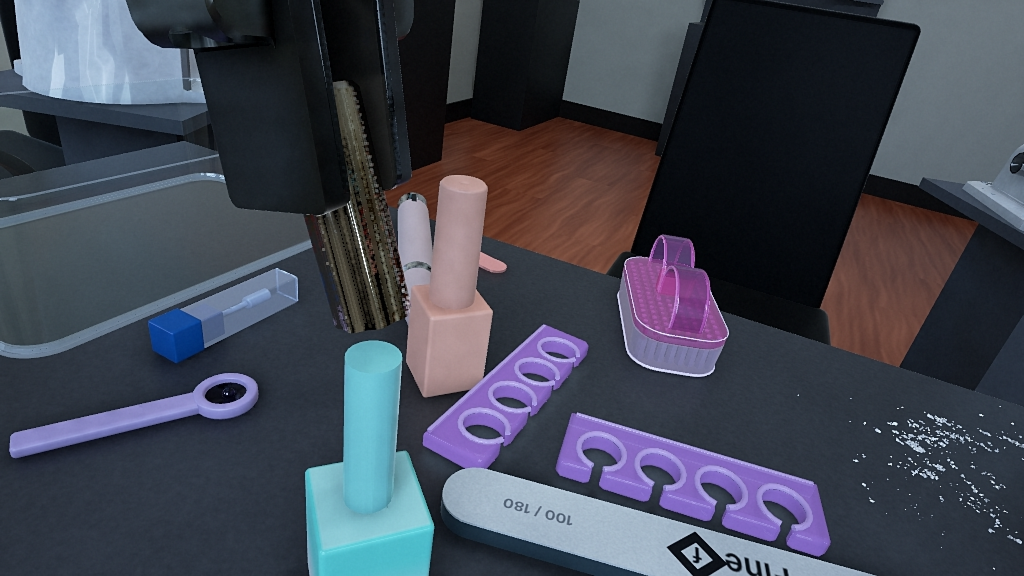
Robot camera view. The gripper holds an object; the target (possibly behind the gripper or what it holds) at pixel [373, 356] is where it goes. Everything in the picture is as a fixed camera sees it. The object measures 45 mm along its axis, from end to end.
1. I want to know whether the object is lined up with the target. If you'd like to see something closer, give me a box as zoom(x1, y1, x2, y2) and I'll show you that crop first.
zoom(200, 170, 480, 450)
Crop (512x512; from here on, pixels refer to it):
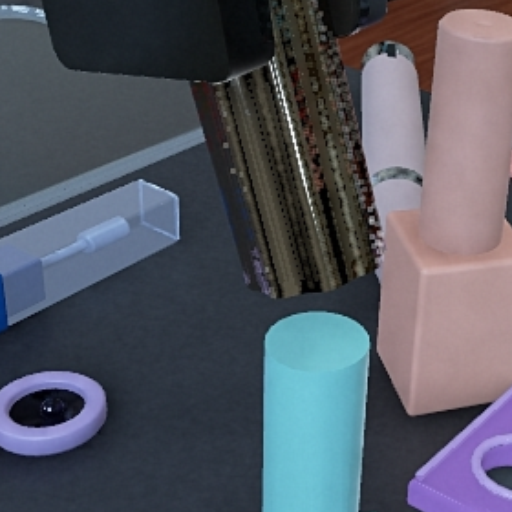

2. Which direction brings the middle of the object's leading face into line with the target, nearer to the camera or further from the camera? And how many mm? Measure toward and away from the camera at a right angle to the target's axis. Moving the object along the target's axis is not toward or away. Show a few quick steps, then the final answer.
Leading end at (318, 267), target at (317, 340)
Gap along the axis ≈ 10.1 mm
Pushed straight on, it lands at (315, 342)
Its miss has a component of 1.7 px nearer to the camera
Scale that way ≈ 5.13 px/mm
Offset = 1.7 / 5.13 = 0.3 mm
Answer: Further, 0.3 mm

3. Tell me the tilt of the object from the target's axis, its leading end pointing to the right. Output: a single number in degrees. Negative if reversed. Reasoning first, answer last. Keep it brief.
Leading end at (318, 267)
20 mm back along its center line: (273, 93)
If it were straight, that would be at (325, 101)
The difference has a component of 53.2 px to the left
At about 10.0 px/mm, that's 53.2 / 10.0 = 5.3 mm
Its top leans asin(5.3 / 20) = 15° that way, so its leading end points to the right
Answer: 15

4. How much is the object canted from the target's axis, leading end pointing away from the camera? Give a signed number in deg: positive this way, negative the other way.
-12

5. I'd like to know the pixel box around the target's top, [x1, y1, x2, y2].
[264, 312, 370, 371]

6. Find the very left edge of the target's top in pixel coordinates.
(263, 340)

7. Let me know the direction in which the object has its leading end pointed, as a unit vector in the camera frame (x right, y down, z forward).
[0.16, 0.93, 0.34]

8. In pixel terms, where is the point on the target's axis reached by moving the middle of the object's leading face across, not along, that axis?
(320, 266)
